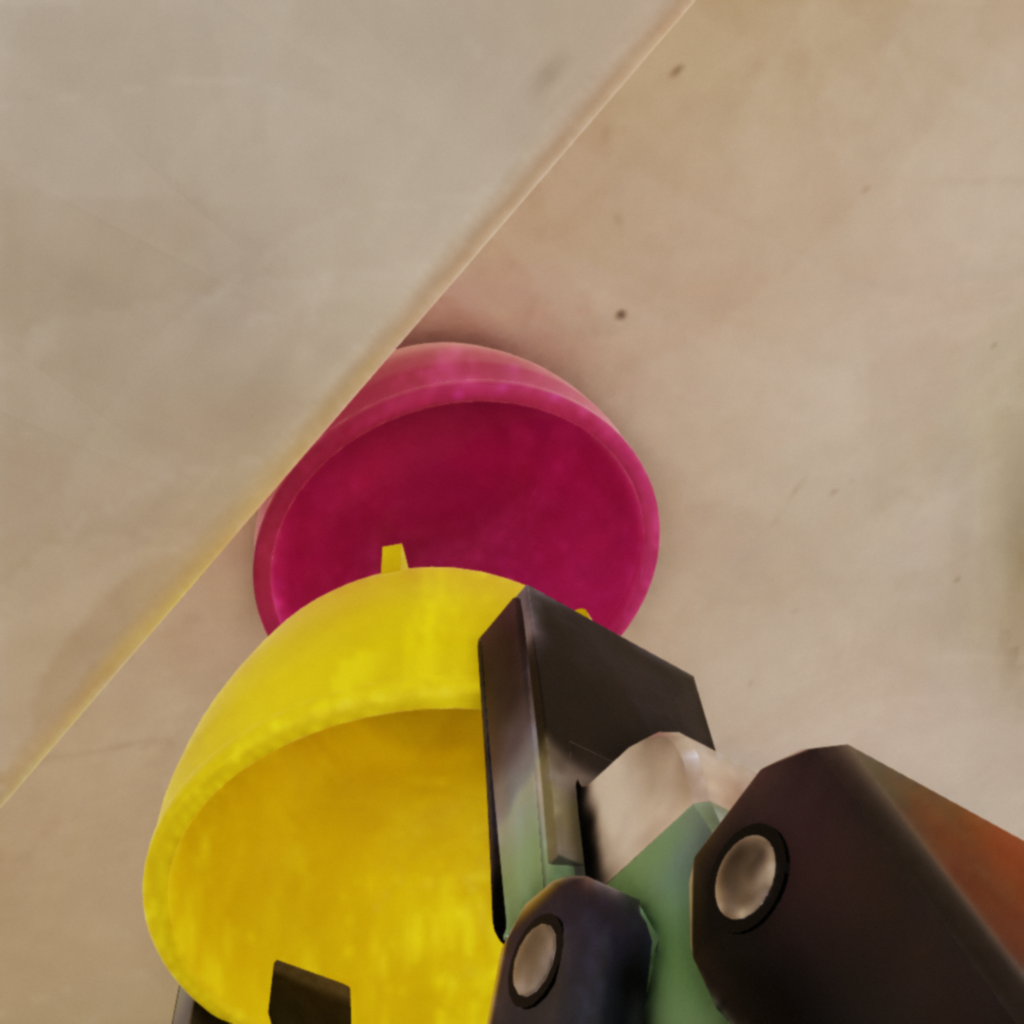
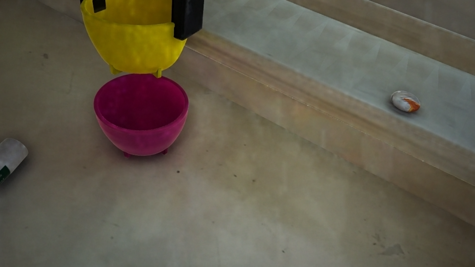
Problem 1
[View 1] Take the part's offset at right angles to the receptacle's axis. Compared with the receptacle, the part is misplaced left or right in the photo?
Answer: Left
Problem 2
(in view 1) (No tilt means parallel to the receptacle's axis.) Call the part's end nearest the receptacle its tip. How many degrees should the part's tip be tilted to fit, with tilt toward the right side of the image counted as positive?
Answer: -7°
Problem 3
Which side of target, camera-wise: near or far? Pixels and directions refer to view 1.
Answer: Near.
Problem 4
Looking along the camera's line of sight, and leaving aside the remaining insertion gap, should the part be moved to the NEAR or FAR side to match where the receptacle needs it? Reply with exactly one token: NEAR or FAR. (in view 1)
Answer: FAR
